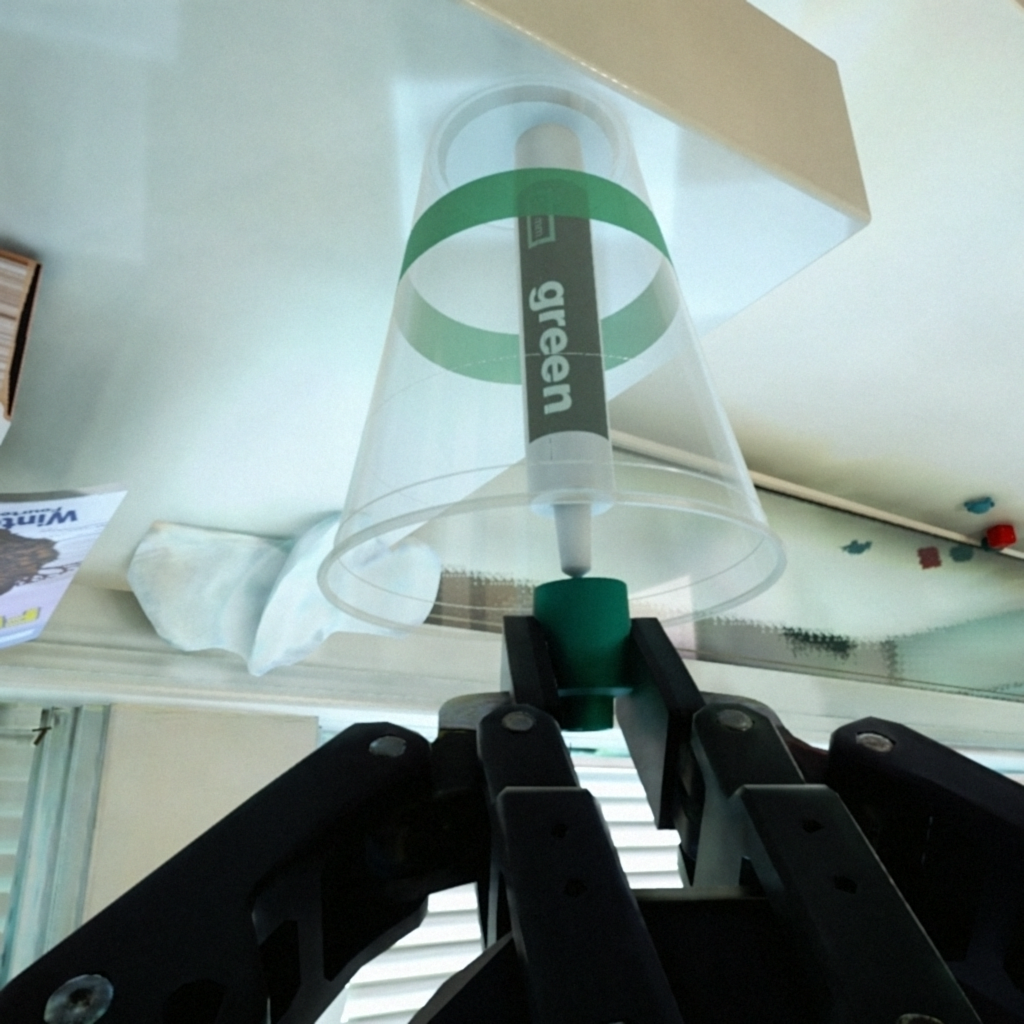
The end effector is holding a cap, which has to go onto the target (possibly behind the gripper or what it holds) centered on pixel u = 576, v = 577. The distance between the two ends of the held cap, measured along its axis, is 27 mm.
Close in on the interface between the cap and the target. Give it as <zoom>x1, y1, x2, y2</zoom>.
<zoom>480, 530, 720, 770</zoom>
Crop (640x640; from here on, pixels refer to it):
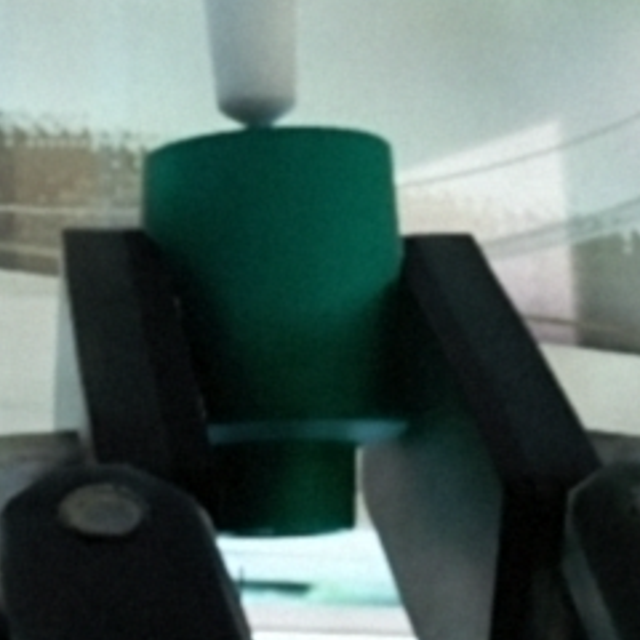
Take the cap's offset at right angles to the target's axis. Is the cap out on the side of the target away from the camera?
No
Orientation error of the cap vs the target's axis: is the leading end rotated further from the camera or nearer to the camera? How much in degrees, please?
nearer, 4°
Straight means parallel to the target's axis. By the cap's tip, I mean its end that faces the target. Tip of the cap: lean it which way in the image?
Left
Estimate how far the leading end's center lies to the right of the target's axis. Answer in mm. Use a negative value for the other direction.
+0.4
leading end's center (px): (265, 148)
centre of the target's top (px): (257, 125)
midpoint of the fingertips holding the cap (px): (258, 353)
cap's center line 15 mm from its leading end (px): (272, 357)
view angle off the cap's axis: 77°
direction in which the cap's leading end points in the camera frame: [-0.01, -0.95, 0.31]
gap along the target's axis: 2.3 mm
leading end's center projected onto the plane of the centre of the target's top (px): (263, 118)
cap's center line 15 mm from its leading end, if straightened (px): (278, 354)
